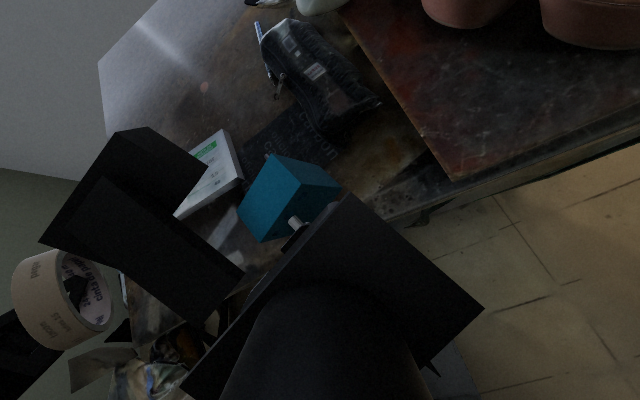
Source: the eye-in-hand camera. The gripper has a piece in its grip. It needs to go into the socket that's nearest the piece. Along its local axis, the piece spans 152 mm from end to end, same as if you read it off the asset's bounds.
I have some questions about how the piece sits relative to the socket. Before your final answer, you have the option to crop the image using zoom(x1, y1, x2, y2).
zoom(220, 160, 320, 260)
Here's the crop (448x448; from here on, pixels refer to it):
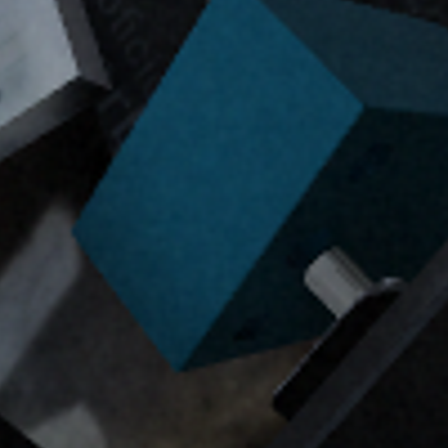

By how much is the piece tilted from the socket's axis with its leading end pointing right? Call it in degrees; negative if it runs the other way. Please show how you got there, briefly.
Leading end at (323, 266)
10 mm back along its center line: (355, 299)
If it were straight, that would be at (354, 300)
The difference has a component of 1.6 px right
At about 5.08 px/mm, that's 1.6 / 5.08 = 0.3 mm
Its back end leans asin(0.3 / 10) = 2° that way, so its leading end points left
=> -2

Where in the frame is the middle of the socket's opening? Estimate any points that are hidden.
(308, 248)

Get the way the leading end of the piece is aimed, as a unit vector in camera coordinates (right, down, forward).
[-0.68, -0.64, 0.37]

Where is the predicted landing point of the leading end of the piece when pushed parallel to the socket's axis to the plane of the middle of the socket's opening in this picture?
(309, 249)
